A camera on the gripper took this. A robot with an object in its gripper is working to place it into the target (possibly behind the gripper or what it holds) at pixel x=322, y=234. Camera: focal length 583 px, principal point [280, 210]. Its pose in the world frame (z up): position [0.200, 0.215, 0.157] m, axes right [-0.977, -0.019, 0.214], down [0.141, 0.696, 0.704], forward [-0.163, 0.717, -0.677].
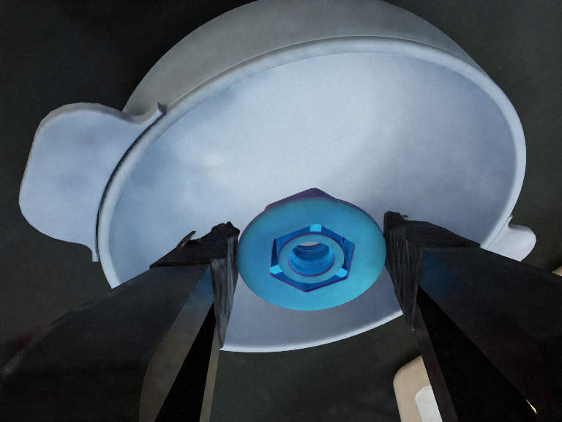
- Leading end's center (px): [308, 228]
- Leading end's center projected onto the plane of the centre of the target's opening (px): [303, 215]
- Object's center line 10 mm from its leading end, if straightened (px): [318, 257]

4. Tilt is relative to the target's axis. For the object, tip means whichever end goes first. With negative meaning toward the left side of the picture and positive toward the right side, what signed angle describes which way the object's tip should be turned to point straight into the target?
-8°

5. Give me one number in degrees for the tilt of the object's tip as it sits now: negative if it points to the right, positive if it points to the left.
-8°

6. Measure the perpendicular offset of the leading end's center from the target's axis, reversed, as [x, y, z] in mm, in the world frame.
[-5.7, 8.5, 0.0]

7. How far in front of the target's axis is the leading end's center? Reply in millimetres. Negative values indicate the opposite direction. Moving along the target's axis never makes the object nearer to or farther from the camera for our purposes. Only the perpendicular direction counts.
9.8
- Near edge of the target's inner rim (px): [267, 69]

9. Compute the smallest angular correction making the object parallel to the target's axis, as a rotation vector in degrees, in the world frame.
[-8, -11, 0]

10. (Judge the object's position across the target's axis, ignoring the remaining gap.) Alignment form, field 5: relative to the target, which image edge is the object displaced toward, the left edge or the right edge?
Left edge

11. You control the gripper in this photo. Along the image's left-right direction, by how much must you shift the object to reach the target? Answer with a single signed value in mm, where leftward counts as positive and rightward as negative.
-3.1 mm

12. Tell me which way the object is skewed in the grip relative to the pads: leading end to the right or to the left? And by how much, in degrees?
0 deg

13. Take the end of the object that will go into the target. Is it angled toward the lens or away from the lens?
Away from the lens

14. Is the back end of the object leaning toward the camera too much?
Yes
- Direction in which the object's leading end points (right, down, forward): [-0.03, -0.61, 0.79]
